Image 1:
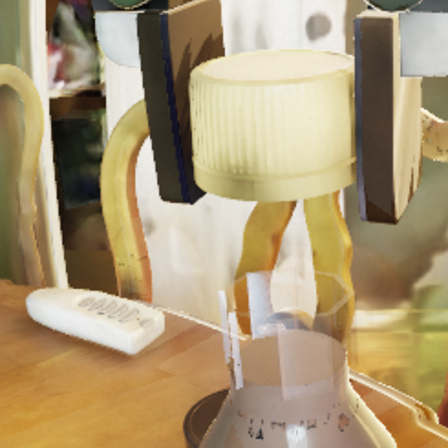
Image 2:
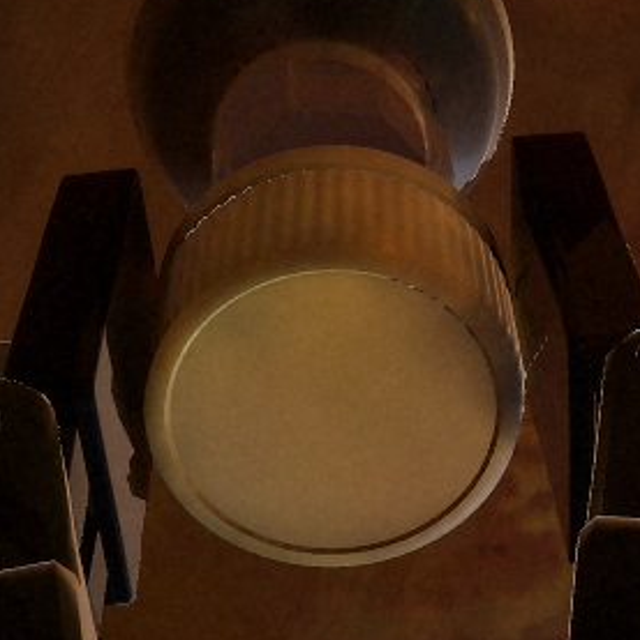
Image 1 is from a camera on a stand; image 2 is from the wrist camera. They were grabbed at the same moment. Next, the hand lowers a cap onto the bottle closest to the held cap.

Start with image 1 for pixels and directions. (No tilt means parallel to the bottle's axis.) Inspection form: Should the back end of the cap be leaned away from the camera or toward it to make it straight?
The back end should be leaned 5.3° away from the camera.
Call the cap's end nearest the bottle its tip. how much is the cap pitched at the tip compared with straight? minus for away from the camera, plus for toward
-5.3°
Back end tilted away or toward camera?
toward
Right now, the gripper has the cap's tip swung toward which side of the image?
Right
